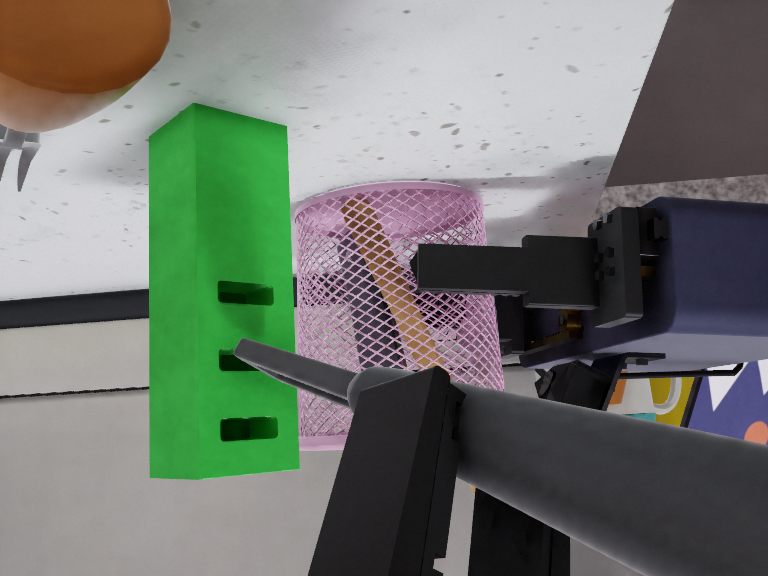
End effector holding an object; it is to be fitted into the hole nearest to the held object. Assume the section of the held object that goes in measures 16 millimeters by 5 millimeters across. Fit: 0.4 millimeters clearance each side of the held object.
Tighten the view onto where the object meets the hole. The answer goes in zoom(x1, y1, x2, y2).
zoom(210, 220, 450, 460)
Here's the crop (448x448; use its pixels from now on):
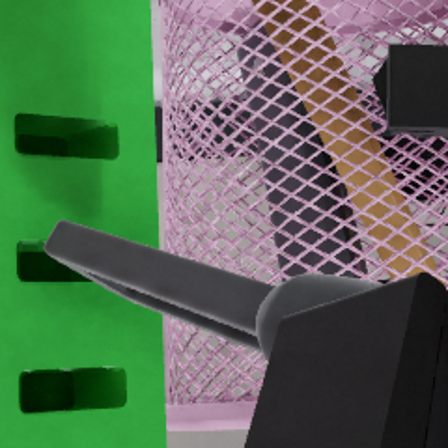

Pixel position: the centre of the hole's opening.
(71, 261)

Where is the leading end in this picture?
(88, 257)

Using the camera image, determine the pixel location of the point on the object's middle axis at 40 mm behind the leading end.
(234, 310)

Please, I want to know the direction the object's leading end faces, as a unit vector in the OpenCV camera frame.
[-0.55, -0.07, 0.83]

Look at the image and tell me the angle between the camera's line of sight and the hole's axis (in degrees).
31°

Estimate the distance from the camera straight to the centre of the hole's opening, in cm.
19.8 cm

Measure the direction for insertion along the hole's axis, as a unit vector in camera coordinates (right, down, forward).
[-0.65, 0.17, 0.74]

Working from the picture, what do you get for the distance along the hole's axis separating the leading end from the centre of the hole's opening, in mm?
5 mm

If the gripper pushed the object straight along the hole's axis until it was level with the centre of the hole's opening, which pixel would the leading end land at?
(70, 261)

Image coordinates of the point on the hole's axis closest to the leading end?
(89, 257)

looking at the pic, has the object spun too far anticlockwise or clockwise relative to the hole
clockwise

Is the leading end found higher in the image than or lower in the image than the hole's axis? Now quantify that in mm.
0 mm

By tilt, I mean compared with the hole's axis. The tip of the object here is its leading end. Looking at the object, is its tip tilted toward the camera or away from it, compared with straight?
away

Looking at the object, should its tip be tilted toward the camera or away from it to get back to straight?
toward

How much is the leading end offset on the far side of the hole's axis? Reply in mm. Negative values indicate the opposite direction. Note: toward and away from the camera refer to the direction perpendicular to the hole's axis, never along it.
0

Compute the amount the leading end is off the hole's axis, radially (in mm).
0 mm
